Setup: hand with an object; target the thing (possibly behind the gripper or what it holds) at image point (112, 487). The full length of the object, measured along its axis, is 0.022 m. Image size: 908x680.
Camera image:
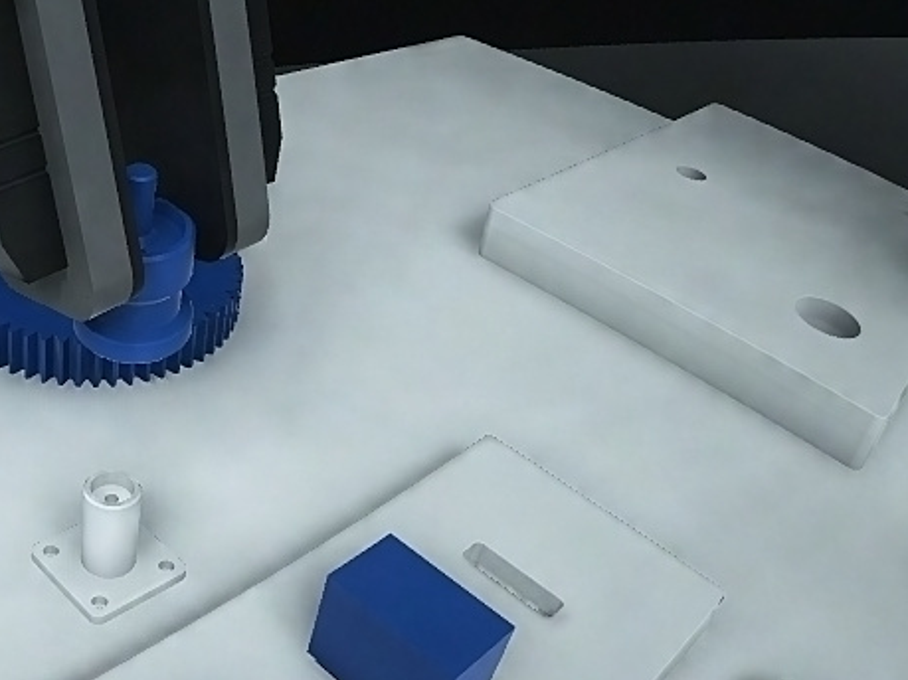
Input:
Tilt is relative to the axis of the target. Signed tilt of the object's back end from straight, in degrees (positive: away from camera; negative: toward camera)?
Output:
-7°
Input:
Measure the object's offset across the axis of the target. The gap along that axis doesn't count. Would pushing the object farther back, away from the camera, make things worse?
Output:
No
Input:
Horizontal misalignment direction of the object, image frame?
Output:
right
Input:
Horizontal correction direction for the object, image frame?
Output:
left
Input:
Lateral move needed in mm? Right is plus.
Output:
-1.4 mm
